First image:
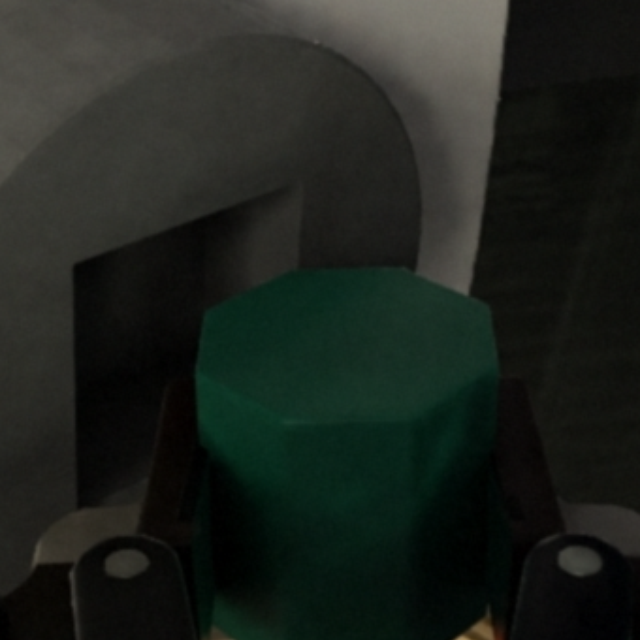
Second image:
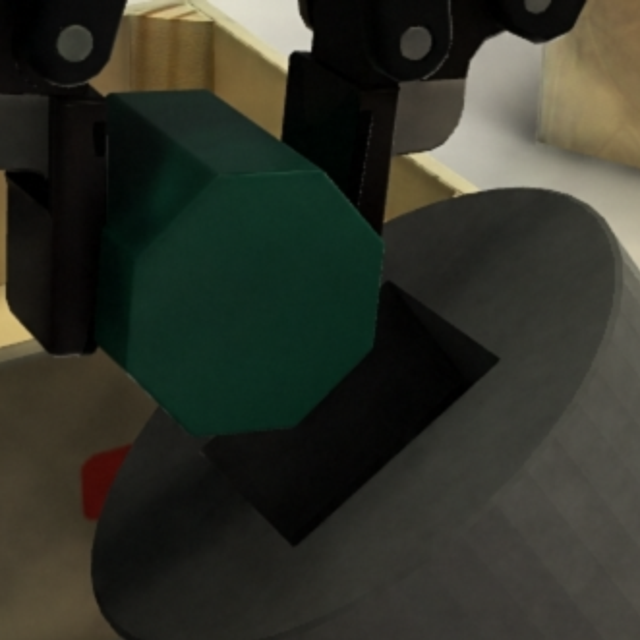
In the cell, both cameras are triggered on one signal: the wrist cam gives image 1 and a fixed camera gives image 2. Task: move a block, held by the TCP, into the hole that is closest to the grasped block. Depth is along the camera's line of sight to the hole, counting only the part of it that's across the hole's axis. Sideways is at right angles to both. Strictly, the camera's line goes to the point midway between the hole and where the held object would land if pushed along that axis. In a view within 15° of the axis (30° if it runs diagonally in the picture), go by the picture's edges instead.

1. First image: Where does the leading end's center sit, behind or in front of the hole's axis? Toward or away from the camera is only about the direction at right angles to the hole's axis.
behind
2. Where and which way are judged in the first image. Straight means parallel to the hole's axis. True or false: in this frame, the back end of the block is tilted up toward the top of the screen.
True
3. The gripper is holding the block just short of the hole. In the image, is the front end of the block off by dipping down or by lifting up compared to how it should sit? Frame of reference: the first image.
down
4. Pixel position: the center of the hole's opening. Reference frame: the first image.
(190, 345)
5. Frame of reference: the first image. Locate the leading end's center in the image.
(252, 413)
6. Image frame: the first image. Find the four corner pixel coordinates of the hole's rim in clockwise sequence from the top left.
(70, 262), (303, 180), (288, 411), (77, 510)
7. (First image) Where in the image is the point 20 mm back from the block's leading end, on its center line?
(355, 471)
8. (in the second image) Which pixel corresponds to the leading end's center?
(276, 338)
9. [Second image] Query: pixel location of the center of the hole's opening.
(343, 406)
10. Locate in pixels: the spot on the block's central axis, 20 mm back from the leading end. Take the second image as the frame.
(194, 250)
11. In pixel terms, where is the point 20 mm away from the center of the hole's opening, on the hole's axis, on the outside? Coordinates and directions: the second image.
(265, 310)
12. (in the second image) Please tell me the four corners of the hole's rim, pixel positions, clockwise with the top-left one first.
(196, 450), (388, 279), (504, 359), (294, 547)
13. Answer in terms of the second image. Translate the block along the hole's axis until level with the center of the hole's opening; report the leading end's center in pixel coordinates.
(328, 401)
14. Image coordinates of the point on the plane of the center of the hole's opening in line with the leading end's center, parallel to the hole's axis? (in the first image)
(194, 368)
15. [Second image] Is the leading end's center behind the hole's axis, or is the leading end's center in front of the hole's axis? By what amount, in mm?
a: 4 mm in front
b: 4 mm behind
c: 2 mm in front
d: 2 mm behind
b
